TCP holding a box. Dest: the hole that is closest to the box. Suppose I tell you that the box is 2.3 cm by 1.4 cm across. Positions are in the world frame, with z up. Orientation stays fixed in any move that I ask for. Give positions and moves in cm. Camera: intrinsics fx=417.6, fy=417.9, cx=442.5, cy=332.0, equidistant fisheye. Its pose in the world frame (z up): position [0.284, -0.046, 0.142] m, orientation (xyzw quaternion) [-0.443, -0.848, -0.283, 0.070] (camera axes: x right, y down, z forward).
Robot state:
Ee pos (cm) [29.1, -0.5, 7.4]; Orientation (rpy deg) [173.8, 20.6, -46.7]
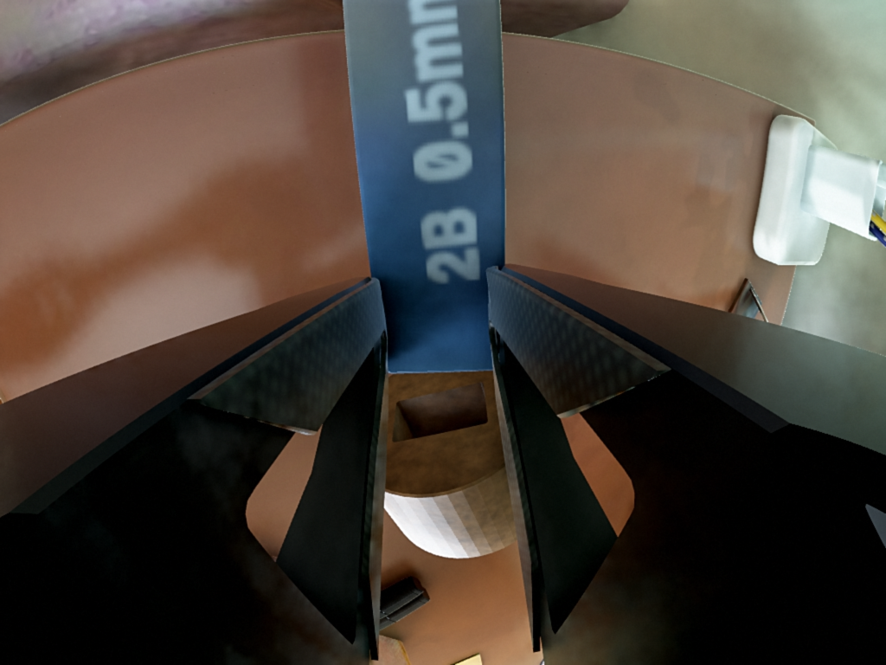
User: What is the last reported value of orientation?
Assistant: [173.8, 20.6, -46.7]
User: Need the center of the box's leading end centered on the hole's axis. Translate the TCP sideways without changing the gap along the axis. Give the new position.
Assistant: [29.5, -0.8, 6.7]
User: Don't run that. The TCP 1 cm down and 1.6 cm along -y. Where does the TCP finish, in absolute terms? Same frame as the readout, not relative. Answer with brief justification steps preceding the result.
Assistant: Now at [29.1, -0.5, 7.4]
Move by [0.0, -1.6, -1.0]
x: 29.1 + 0.0 = 29.1
y: -0.5 - 1.6 = -2.1
z: 7.4 - 1.0 = 6.4
Answer: [29.1, -2.1, 6.4]
